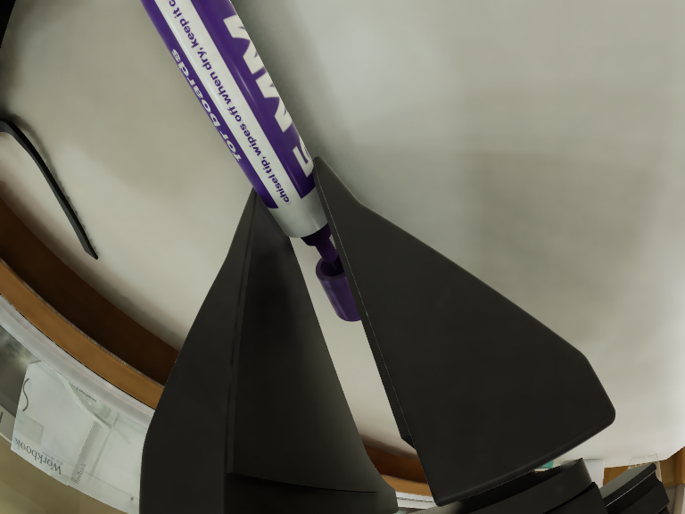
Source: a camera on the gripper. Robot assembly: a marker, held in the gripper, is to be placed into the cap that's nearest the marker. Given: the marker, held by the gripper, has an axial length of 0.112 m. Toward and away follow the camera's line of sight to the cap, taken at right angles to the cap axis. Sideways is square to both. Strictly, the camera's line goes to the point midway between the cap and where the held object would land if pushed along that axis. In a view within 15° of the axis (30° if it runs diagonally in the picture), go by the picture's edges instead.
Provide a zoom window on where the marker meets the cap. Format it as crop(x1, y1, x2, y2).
crop(280, 180, 400, 300)
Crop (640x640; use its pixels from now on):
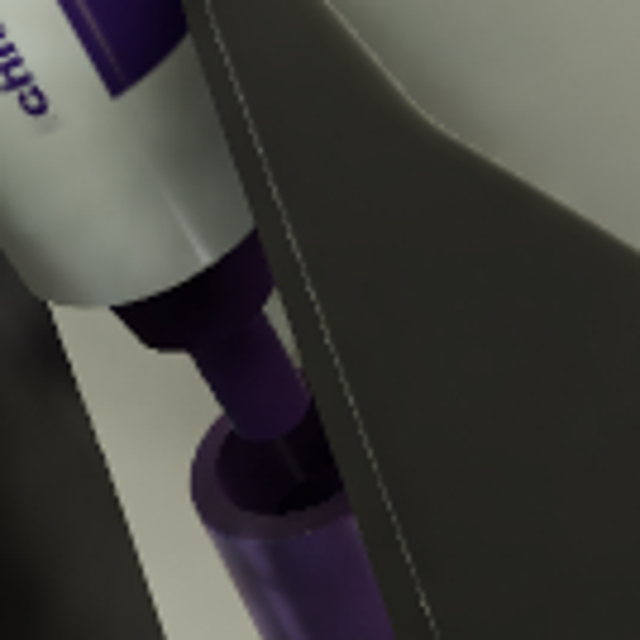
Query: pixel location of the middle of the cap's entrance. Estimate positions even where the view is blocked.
(297, 446)
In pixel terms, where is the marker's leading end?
(283, 430)
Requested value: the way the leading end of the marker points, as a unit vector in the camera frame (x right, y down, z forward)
[0.35, 0.64, 0.68]
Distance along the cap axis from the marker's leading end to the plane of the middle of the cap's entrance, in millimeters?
4.6 mm
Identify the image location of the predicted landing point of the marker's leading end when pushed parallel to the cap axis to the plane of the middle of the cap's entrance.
(310, 478)
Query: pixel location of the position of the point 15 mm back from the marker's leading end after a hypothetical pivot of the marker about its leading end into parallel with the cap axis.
(183, 249)
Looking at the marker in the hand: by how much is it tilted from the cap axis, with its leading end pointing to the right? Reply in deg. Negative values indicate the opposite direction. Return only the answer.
1
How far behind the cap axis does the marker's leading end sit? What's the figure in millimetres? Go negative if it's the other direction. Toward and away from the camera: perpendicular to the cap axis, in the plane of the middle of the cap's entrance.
-3.3
